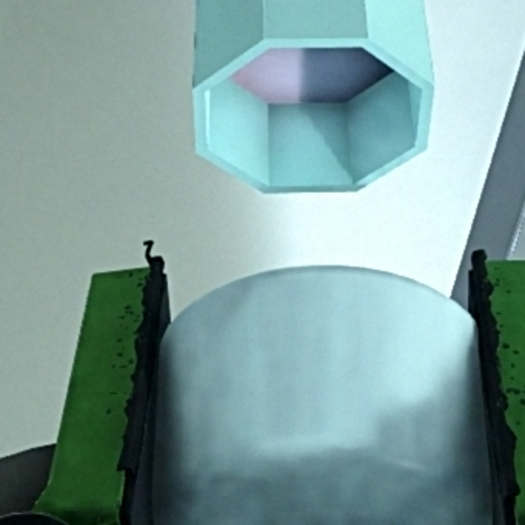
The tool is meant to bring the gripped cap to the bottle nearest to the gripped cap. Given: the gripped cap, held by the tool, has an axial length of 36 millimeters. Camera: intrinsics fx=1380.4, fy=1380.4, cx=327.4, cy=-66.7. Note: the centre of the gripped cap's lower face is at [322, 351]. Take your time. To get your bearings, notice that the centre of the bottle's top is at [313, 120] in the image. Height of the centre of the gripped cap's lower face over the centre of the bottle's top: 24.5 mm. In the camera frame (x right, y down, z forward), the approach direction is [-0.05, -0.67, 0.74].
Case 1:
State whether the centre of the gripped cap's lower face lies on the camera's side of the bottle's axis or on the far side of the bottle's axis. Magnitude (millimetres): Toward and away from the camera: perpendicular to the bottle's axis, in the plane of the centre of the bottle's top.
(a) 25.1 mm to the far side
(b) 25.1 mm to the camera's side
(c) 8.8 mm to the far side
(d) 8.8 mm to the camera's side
c
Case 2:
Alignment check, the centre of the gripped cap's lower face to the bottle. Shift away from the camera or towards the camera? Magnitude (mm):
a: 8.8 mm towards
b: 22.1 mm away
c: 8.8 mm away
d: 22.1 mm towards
a
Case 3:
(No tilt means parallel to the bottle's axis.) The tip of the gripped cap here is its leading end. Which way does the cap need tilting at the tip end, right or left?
Left
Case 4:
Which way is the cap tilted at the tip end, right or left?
Right
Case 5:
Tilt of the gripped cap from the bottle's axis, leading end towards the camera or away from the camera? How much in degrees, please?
towards, 1 degree
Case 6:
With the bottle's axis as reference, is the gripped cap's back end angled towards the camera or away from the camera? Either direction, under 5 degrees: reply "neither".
neither
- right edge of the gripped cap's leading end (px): [486, 347]
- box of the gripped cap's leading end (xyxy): [160, 257, 485, 431]
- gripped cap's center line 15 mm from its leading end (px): [323, 488]
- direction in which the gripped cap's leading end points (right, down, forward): [-0.01, -0.68, 0.74]
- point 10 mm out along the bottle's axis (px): [316, 190]
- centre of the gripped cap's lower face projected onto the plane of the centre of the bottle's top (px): [314, 168]
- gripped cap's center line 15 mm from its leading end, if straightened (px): [329, 487]
